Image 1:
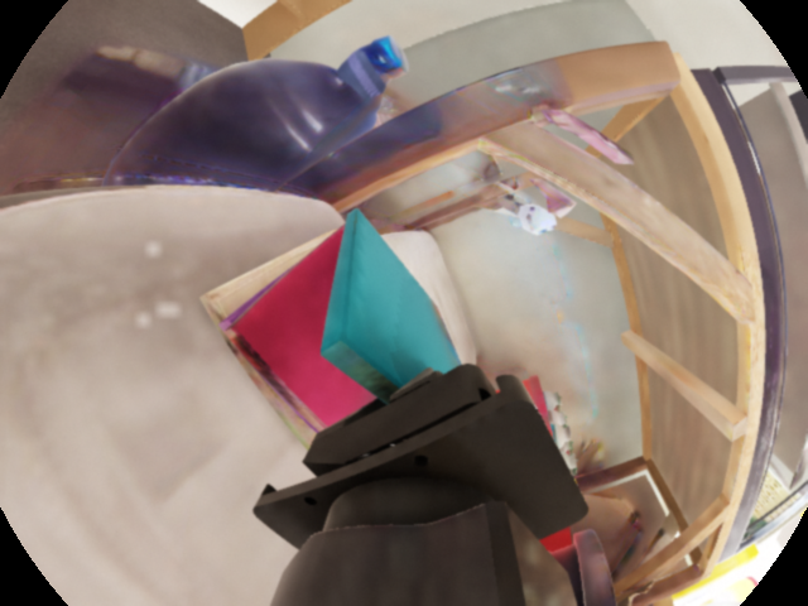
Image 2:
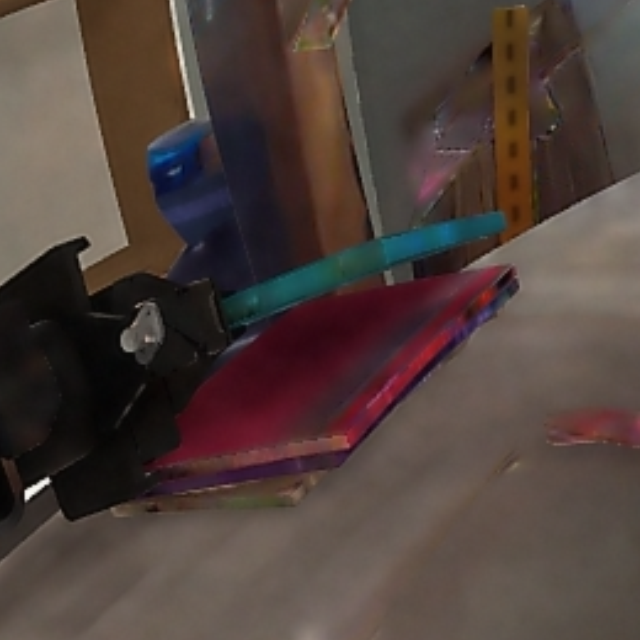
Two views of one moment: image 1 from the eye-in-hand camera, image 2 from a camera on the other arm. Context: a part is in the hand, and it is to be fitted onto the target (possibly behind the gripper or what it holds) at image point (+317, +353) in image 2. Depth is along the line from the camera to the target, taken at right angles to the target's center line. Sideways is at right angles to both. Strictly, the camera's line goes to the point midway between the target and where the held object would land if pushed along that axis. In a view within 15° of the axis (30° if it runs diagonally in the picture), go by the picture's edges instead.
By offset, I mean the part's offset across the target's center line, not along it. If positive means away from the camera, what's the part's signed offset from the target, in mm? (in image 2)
-8.3 mm
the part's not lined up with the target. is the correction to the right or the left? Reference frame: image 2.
to the left
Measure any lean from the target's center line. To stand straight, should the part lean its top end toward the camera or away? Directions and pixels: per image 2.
toward
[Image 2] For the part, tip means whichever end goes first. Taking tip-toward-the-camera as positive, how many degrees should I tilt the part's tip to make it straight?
-15 degrees
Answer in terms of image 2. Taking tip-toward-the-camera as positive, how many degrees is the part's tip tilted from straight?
15 degrees
